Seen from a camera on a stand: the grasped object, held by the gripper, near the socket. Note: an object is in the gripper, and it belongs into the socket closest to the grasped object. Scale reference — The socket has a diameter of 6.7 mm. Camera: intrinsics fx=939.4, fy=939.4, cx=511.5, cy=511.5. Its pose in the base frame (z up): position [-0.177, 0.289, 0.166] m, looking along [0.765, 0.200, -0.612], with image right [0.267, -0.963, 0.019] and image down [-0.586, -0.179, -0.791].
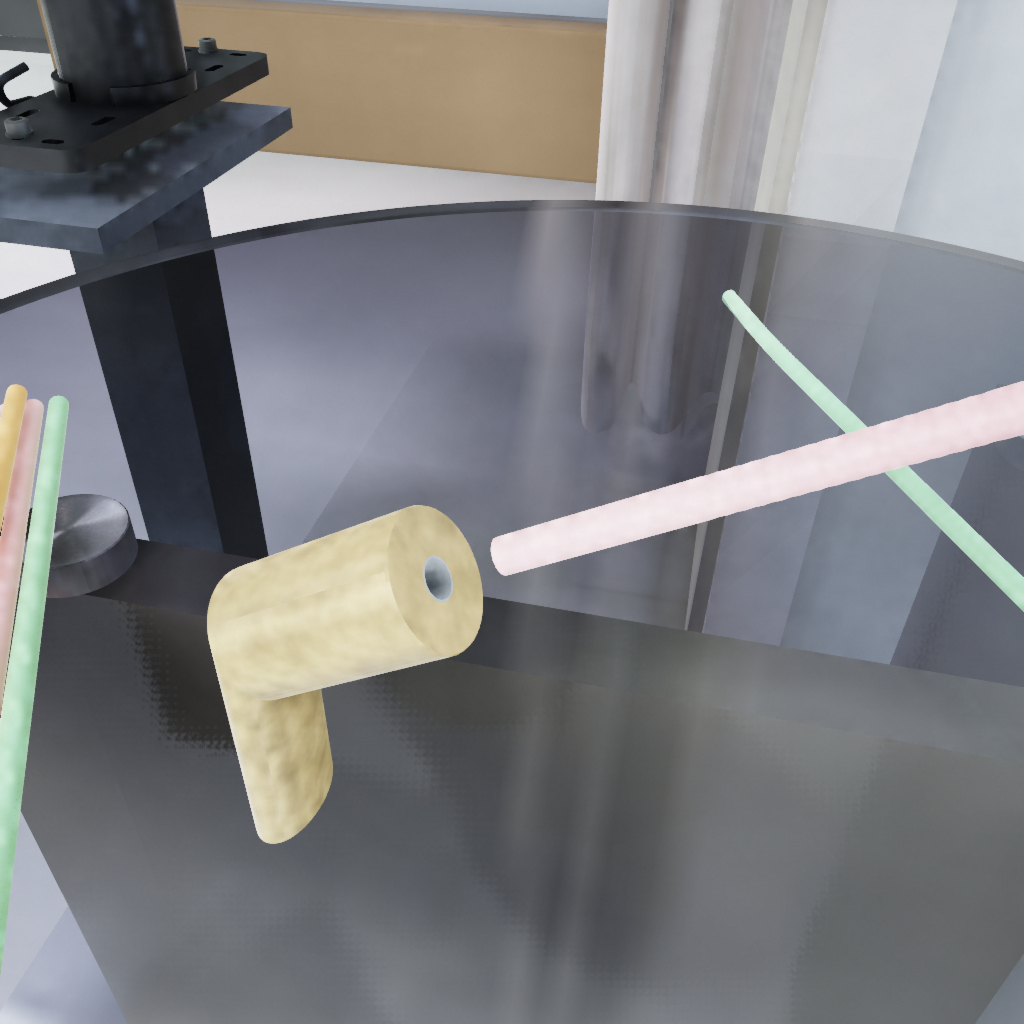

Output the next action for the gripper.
Tilt the object's tail end 3 deg towards the camera, pivoting on its leading end. Move the object 1 mm down in the image. Then push it straight in.
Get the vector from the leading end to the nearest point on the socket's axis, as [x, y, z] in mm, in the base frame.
[0.0, -0.4, -0.6]
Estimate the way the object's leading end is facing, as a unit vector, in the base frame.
[-0.04, 0.87, -0.50]
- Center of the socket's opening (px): (438, 579)
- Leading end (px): (501, 556)
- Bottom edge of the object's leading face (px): (506, 575)
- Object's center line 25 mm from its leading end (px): (656, 512)
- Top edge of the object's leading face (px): (495, 536)
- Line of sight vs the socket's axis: 55 deg
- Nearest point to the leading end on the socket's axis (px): (503, 559)
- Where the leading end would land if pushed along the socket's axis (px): (435, 575)
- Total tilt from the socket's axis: 3 deg
